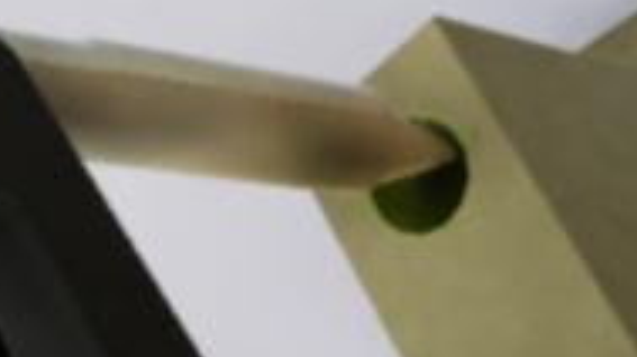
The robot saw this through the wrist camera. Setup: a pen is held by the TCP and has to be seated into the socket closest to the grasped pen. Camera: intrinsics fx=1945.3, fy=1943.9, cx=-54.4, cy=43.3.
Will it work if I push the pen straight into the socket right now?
Not yet. Tilt the pen's rear end 3° to the near side, pivoting on its leading end. Shift the pen 2.4 mm toward the bottom of the picture and 3.7 mm to the far side. Then guide it straight in.
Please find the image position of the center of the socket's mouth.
(417, 175)
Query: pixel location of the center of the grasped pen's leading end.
(450, 155)
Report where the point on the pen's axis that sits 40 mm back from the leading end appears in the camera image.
(127, 106)
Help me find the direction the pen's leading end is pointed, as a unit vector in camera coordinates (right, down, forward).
[0.79, 0.13, 0.60]
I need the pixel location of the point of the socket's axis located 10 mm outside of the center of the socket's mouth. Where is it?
(351, 164)
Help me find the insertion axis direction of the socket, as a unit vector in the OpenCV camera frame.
[0.75, 0.15, 0.65]
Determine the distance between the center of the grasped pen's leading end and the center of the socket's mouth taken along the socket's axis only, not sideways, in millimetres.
0.8 mm
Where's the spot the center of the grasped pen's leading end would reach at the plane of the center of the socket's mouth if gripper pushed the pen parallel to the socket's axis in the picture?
(456, 156)
